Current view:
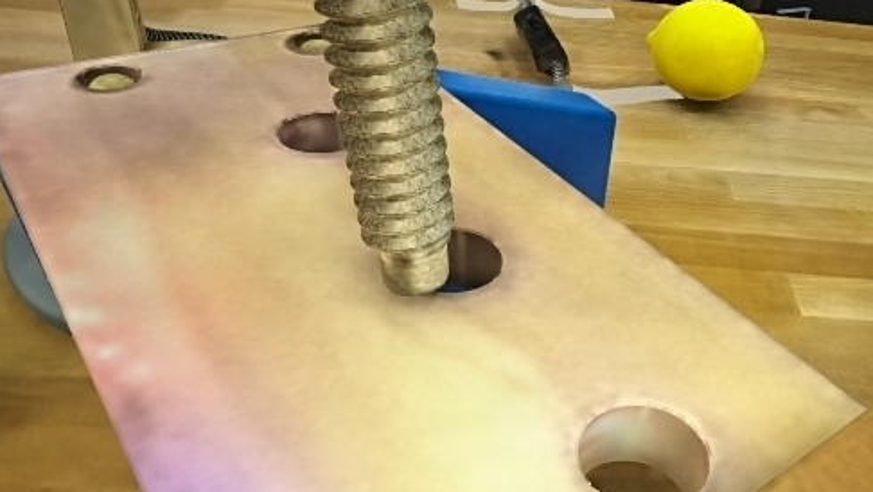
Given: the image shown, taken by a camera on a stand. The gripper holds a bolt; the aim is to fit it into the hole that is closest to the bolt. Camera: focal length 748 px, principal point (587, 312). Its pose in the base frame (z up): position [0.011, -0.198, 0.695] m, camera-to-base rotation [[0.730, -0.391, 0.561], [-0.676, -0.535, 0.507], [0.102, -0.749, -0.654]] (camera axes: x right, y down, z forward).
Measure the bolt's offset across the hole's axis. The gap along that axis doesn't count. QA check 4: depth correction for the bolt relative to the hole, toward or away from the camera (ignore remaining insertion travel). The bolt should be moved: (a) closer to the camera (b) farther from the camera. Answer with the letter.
b
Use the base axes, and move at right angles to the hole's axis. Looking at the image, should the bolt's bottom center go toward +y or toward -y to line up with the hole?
+y
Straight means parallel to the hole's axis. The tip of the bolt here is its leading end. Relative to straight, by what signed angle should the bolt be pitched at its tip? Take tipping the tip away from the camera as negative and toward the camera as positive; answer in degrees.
-2.4°
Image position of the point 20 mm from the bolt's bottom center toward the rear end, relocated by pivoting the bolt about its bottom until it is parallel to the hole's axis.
(408, 139)
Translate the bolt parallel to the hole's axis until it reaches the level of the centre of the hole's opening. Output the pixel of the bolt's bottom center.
(416, 284)
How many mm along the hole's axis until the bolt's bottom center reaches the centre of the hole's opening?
1 mm
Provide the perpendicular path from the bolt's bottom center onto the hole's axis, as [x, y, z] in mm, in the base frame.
[6.7, 2.1, 0.0]
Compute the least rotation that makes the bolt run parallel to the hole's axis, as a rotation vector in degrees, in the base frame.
[4, 2, 0]
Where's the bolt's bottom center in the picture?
(416, 279)
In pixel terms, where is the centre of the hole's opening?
(450, 258)
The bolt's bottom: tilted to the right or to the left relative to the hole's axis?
right
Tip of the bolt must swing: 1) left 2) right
1
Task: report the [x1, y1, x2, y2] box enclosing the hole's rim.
[397, 228, 502, 291]
